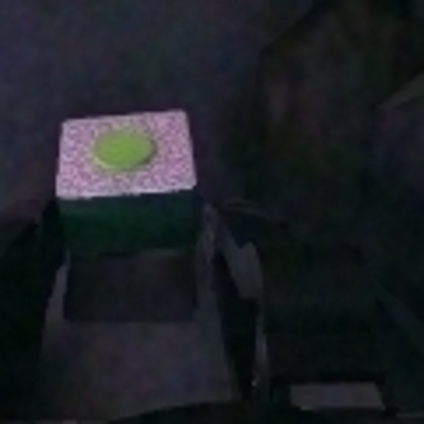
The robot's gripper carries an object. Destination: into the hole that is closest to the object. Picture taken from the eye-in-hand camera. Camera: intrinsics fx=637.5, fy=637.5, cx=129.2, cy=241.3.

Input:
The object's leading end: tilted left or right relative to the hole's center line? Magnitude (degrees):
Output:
right, 3°
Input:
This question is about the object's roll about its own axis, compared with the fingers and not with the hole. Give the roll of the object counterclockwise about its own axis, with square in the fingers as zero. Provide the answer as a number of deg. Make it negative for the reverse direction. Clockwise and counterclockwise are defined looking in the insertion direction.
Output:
2
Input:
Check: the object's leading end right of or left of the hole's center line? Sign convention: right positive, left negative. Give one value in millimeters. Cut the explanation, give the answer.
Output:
0.7
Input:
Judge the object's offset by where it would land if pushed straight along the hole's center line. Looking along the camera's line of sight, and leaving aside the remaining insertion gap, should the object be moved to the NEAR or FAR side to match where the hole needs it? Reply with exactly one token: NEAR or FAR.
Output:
NEAR
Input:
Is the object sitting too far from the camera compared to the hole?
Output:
Yes
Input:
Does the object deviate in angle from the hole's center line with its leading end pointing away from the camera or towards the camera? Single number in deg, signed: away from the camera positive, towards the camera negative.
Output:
0
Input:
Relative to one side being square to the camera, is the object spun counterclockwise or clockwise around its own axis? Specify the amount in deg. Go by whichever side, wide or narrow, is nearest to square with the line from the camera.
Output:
clockwise, 3°
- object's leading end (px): (131, 209)
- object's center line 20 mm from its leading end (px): (125, 154)
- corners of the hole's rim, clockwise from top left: (74, 228), (193, 228), (199, 323), (60, 322)
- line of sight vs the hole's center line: 45°
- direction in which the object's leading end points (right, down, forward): [0.09, 0.73, 0.68]
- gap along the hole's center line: 23.4 mm
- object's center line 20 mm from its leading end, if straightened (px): (129, 154)
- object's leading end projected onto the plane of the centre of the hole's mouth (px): (133, 264)
